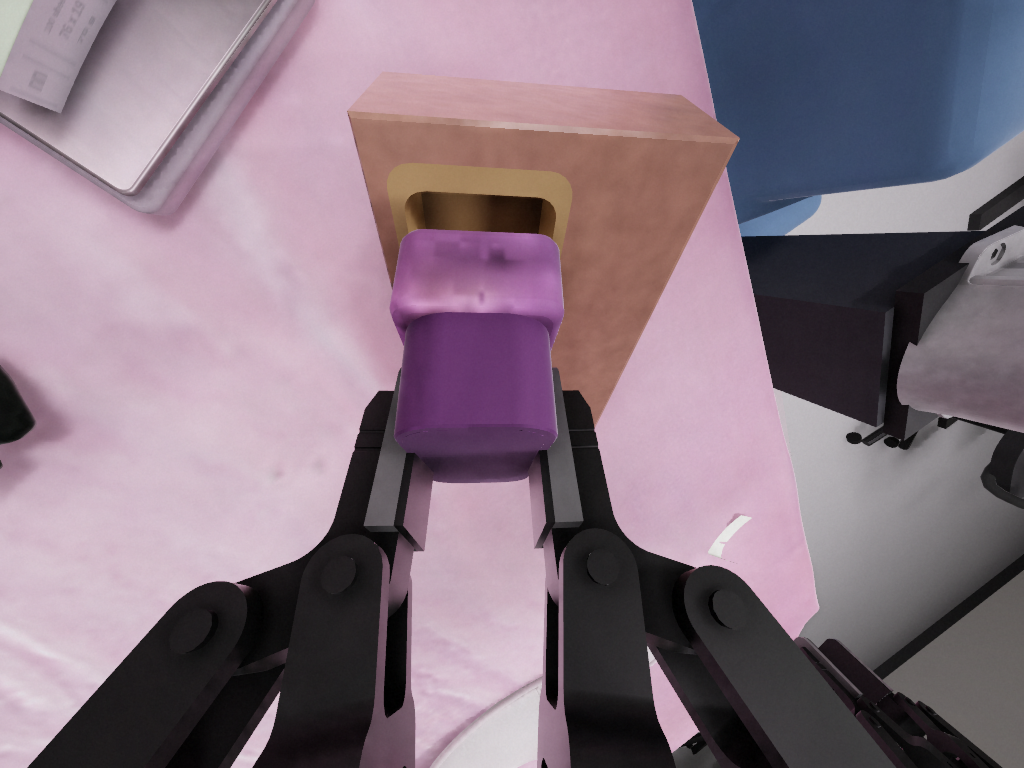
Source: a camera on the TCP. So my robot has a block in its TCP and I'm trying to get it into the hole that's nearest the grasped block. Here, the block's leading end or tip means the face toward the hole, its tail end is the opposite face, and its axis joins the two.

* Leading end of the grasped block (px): (481, 320)
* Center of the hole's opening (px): (481, 309)
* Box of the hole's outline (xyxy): [400, 190, 559, 379]
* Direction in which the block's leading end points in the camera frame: [-0.03, -0.91, 0.41]
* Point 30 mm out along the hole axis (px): (480, 387)
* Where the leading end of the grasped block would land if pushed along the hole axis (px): (482, 300)
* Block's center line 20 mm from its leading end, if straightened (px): (480, 375)

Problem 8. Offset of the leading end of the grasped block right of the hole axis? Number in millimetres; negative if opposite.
0

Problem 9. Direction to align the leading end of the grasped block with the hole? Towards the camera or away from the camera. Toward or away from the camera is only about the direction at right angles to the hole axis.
Away

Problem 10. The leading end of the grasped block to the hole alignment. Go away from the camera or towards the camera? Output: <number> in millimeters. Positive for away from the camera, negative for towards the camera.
3

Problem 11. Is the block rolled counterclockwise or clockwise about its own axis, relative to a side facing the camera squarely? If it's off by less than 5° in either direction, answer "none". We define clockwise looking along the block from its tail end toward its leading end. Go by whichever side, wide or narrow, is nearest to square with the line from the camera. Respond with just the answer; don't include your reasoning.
none

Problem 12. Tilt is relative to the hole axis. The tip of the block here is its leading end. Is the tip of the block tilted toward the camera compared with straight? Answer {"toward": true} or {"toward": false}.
{"toward": true}

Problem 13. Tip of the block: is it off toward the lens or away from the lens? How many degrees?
Toward the lens, 14°

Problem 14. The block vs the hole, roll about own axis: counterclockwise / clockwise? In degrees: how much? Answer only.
0°
